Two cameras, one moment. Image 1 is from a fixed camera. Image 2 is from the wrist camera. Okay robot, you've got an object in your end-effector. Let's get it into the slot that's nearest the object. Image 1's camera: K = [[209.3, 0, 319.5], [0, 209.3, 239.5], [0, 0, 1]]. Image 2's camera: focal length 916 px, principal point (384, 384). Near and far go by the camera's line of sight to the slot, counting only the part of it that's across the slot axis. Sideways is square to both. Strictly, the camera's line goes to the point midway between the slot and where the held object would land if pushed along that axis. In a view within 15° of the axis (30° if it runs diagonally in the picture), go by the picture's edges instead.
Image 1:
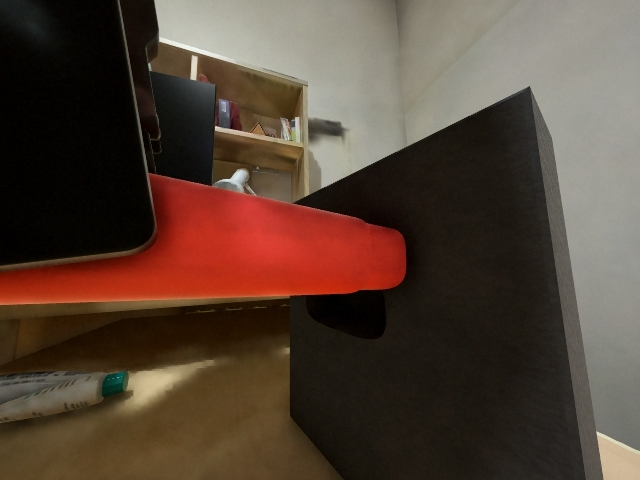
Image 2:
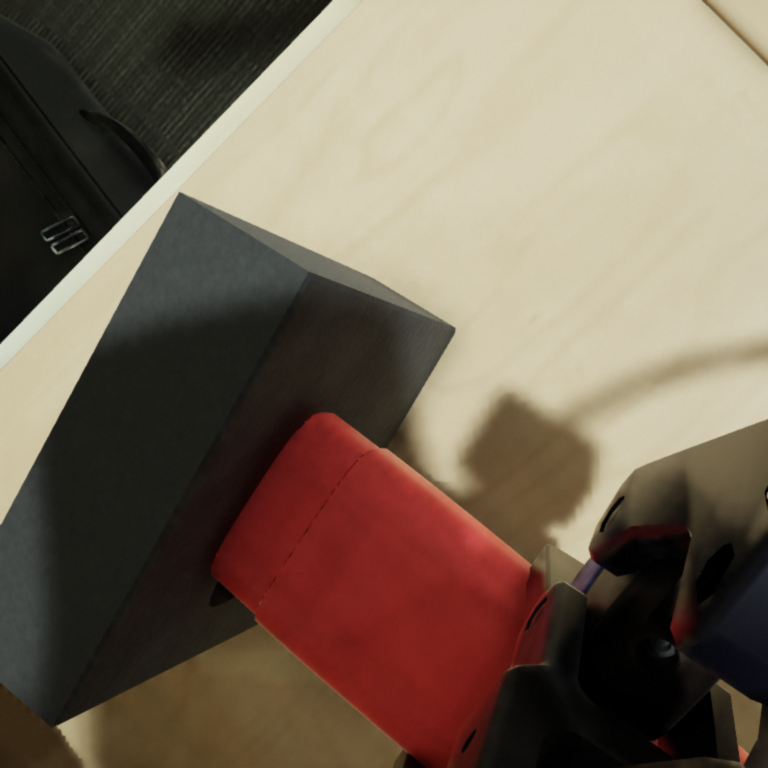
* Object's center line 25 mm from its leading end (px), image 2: (365, 570)
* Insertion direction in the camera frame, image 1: [0.80, 0.05, 0.59]
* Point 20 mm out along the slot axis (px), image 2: (339, 576)
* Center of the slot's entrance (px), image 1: (336, 301)
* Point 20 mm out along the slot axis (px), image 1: (289, 309)

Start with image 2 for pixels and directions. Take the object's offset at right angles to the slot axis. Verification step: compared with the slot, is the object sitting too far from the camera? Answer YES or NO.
NO

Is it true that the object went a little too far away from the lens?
No
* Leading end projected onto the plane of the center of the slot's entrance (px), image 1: (358, 259)
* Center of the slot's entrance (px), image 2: (267, 524)
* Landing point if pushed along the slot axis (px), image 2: (262, 485)
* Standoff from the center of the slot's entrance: 2.6 mm

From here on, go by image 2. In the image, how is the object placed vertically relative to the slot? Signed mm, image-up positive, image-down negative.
+5.9 mm

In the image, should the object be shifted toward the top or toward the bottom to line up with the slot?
Toward the bottom
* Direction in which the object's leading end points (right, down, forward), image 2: [-0.76, -0.57, 0.33]

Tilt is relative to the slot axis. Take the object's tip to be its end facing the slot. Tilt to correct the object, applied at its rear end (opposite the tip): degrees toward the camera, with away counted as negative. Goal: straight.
-2°

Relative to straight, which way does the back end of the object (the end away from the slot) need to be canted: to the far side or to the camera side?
Far side

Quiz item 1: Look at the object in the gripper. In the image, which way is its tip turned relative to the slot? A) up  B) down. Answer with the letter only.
A

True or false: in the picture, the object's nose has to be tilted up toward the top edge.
False
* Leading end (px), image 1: (352, 259)
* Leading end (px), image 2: (272, 492)
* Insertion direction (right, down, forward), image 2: [-0.81, -0.52, 0.28]
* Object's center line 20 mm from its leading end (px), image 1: (298, 255)

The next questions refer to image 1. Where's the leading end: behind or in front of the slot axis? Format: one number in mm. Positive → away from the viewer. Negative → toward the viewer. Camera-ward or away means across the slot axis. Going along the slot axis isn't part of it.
-13.3
